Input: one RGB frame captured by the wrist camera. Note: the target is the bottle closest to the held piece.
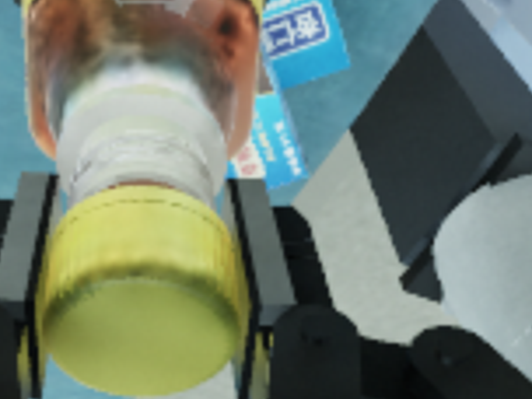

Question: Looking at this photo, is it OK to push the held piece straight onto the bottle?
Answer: Yes. It's lined up and straight, so push it straight on.
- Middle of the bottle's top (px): [141, 227]
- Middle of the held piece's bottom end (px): [141, 251]
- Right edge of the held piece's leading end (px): [232, 251]
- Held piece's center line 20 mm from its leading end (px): [141, 338]
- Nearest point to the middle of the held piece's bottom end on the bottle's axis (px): [141, 251]
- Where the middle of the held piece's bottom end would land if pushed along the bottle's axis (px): [141, 227]
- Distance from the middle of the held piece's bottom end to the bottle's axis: 0 mm
